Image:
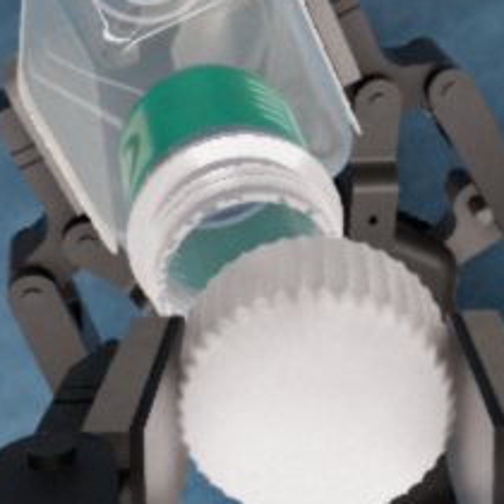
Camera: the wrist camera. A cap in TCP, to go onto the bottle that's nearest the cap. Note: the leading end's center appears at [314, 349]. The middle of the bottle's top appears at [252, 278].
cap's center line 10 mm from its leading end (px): [314, 395]
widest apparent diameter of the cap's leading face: 266 px
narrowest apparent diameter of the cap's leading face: 223 px
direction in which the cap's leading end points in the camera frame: [-0.01, -0.35, 0.94]
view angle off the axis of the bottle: 33 deg
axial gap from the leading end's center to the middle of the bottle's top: 25 mm
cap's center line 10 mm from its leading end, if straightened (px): [332, 394]
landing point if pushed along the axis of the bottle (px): [277, 255]

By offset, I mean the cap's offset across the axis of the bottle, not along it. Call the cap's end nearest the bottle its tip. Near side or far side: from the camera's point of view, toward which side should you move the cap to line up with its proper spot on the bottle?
Far side

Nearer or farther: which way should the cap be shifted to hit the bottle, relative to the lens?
Farther

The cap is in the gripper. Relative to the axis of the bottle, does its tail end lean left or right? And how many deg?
12 deg left

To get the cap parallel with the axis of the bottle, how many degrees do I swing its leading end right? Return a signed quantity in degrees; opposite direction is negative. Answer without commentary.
-12

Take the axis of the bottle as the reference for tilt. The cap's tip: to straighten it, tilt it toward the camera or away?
Toward, by 4°.

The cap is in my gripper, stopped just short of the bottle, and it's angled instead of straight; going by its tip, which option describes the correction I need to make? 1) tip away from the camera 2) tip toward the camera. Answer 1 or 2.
2
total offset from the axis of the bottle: 6 mm
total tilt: 13 deg
